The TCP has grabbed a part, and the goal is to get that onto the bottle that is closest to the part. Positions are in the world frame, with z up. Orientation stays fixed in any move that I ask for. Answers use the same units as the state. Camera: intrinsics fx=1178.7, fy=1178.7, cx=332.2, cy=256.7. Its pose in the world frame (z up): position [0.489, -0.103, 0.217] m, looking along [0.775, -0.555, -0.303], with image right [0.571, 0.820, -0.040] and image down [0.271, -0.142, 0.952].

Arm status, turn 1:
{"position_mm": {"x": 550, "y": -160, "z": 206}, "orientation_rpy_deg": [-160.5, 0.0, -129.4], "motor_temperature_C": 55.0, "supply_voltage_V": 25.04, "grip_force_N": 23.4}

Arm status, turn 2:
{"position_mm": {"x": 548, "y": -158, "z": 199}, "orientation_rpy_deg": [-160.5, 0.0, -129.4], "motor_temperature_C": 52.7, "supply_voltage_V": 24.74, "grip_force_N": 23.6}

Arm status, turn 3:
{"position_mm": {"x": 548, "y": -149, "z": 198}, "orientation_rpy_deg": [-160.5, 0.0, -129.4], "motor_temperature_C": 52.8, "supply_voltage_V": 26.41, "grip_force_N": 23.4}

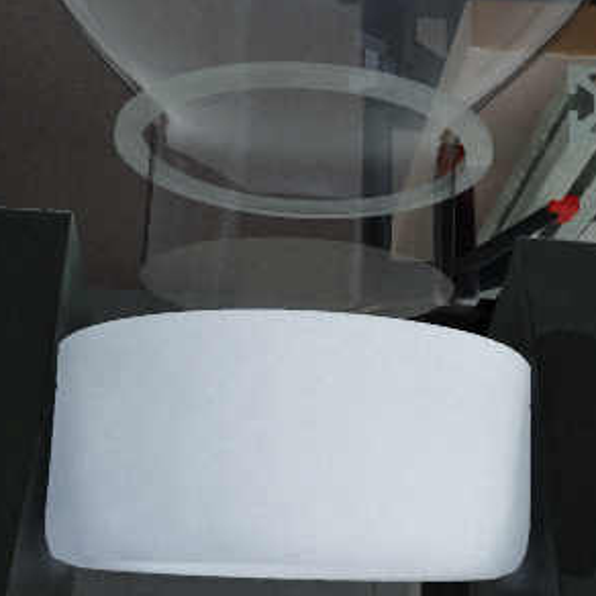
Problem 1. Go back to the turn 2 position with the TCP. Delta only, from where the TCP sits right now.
{"x": 0, "y": -9, "z": 1}
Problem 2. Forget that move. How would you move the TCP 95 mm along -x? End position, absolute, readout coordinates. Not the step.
{"x": 453, "y": -149, "z": 198}
